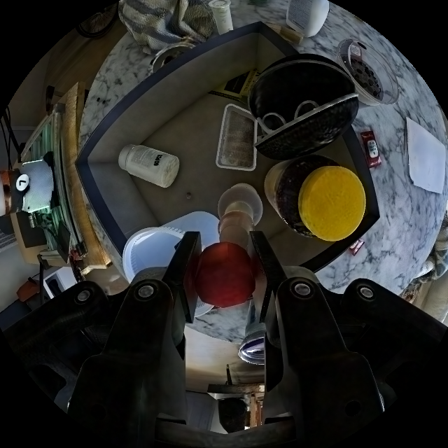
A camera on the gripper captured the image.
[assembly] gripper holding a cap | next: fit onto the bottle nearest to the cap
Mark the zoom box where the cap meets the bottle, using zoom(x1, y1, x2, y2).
zoom(180, 180, 280, 280)
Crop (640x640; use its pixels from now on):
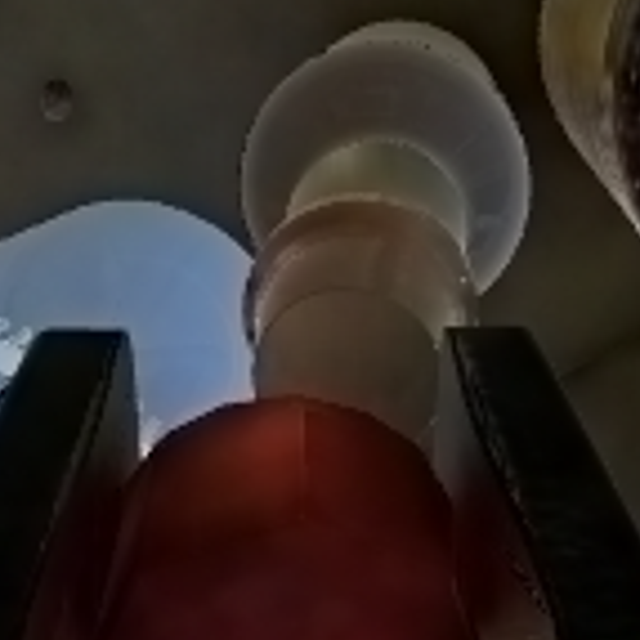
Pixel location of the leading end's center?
[283, 549]
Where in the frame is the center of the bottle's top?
[347, 380]
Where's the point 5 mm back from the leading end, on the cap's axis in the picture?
[284, 593]
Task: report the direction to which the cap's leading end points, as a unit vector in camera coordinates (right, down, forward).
[-0.01, -0.37, 0.93]
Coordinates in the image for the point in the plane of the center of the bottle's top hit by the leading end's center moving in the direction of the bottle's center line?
[323, 395]
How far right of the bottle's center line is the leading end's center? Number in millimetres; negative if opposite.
-2
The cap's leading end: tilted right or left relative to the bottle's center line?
left
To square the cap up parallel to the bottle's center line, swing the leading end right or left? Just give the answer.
right
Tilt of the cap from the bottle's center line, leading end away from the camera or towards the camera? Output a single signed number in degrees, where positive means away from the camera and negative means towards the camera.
-3
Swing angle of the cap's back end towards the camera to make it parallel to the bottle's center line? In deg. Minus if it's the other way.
3
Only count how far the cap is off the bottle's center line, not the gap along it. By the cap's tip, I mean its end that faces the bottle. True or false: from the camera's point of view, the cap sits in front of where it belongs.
False
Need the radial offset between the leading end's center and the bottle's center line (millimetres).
3 mm
